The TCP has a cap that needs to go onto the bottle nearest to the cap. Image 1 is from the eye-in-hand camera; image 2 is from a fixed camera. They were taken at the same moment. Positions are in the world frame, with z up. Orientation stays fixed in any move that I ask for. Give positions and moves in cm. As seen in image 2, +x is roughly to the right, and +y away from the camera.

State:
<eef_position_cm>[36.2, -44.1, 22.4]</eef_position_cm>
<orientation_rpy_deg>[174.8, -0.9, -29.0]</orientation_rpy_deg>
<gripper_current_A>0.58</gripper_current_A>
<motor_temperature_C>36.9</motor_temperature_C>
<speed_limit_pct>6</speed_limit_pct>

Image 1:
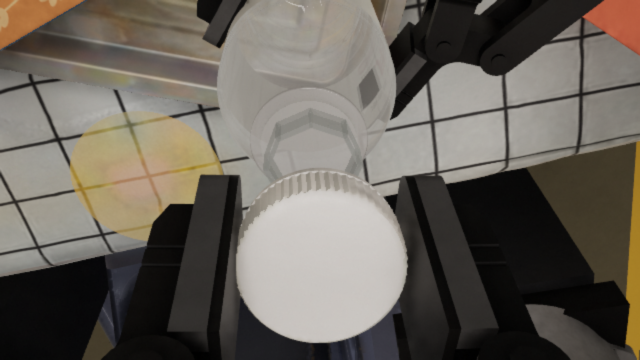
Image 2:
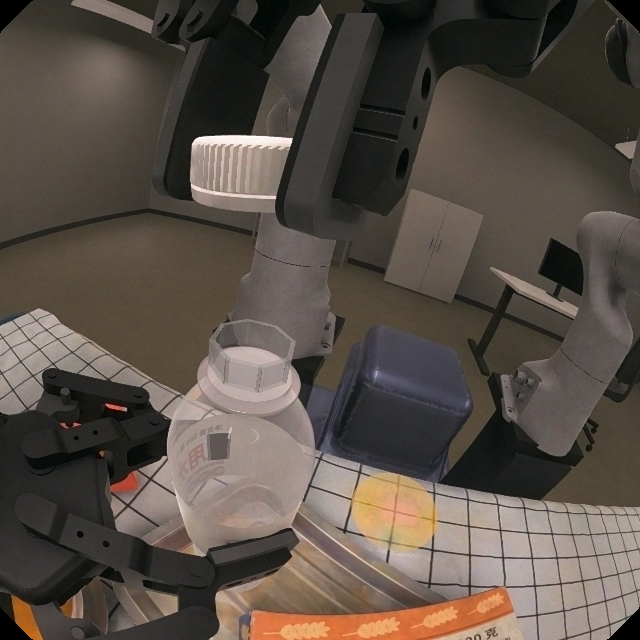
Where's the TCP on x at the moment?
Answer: 36.2 cm
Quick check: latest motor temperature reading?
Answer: 36.9 C
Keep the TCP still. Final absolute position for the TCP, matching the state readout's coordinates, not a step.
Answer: [36.2, -44.1, 22.4]
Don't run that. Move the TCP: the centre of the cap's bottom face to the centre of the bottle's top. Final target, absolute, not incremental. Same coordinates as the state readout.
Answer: [36.5, -43.5, 18.5]
